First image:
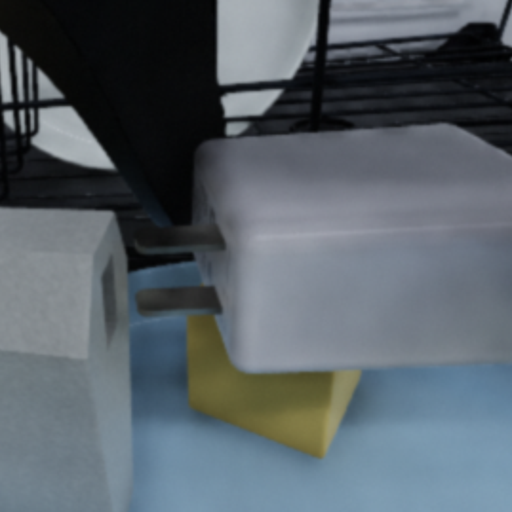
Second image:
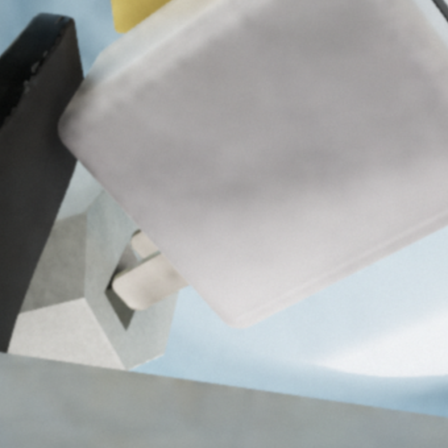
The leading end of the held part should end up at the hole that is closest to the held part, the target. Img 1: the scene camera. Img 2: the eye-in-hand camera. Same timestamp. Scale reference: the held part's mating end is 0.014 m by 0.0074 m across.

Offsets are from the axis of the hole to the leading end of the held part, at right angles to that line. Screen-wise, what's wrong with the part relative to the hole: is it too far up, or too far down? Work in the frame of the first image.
It's too far up on the screen.
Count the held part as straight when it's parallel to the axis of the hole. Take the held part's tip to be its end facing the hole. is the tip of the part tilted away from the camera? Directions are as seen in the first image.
no
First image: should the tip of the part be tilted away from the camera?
yes
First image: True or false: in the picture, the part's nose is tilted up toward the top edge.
False
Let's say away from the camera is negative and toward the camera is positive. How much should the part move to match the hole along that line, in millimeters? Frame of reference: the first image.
+2 mm
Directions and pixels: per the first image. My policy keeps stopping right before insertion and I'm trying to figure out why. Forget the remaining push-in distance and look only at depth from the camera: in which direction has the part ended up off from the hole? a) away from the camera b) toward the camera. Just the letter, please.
a
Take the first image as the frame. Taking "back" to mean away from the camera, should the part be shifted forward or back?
forward
